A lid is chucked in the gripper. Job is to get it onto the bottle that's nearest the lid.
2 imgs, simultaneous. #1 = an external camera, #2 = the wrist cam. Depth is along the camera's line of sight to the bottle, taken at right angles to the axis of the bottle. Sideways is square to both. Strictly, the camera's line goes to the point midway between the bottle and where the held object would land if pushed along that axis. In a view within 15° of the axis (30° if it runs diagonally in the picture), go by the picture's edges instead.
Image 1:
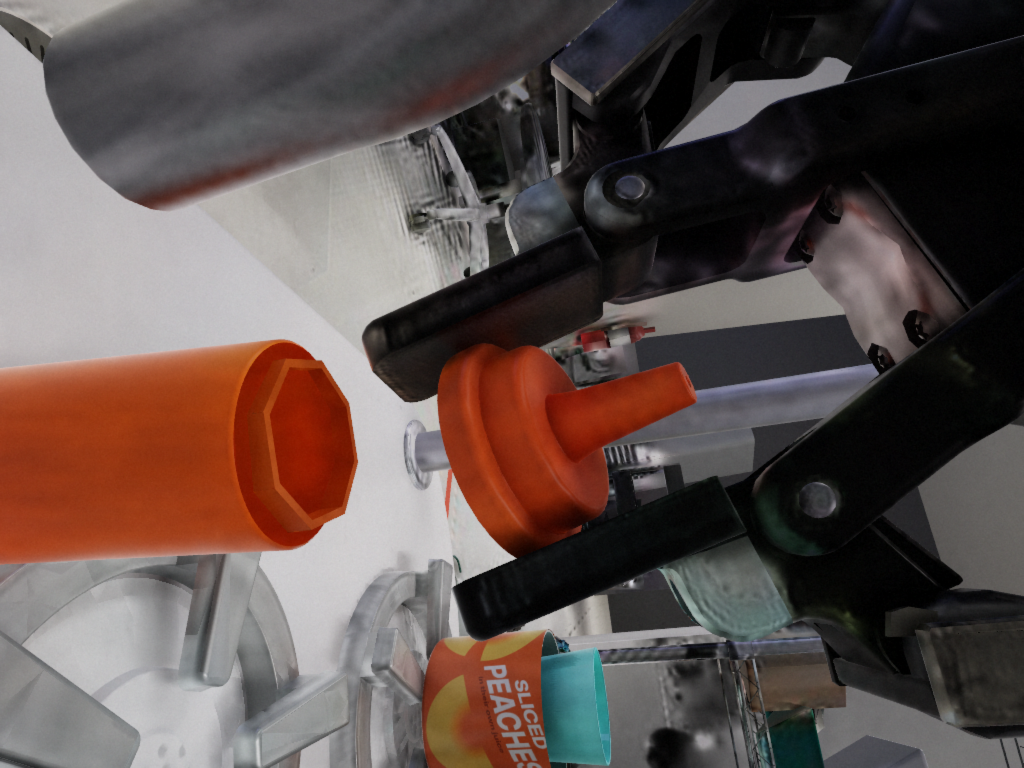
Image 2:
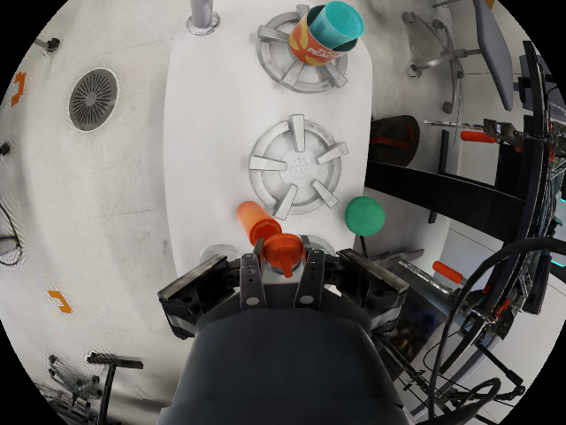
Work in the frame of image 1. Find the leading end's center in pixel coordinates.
(502, 454)
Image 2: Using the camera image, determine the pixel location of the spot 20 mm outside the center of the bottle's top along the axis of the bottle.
(272, 245)
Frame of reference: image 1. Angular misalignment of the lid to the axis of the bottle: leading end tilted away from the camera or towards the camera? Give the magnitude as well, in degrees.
Away, 14°
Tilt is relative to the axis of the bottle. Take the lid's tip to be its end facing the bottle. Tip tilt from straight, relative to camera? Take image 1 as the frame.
14° away from the camera.
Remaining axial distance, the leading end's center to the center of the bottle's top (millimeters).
30.9 mm
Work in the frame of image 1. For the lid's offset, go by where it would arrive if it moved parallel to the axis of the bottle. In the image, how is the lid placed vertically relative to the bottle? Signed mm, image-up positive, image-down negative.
-6.6 mm
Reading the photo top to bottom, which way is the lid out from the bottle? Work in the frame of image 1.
Toward the bottom
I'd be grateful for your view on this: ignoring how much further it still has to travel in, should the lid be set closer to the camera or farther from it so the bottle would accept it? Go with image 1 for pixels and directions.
closer
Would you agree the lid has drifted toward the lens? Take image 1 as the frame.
No
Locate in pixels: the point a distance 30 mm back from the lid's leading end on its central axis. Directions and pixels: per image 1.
(677, 372)
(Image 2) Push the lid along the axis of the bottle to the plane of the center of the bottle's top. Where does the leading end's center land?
(273, 233)
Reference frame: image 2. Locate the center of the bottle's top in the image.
(267, 236)
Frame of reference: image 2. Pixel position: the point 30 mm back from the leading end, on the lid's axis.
(286, 275)
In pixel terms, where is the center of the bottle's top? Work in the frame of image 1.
(317, 441)
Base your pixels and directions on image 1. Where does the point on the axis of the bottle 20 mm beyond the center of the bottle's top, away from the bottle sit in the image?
(430, 423)
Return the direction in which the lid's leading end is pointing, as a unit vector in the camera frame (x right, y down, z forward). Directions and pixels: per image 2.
[-0.09, -0.59, 0.80]
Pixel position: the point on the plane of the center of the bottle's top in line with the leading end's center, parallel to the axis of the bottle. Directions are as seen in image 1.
(325, 479)
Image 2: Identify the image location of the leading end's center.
(282, 247)
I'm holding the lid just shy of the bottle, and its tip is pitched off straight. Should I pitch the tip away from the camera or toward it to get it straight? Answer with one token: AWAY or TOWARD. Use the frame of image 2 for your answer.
AWAY
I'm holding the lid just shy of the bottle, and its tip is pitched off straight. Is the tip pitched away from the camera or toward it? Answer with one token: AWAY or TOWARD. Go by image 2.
TOWARD
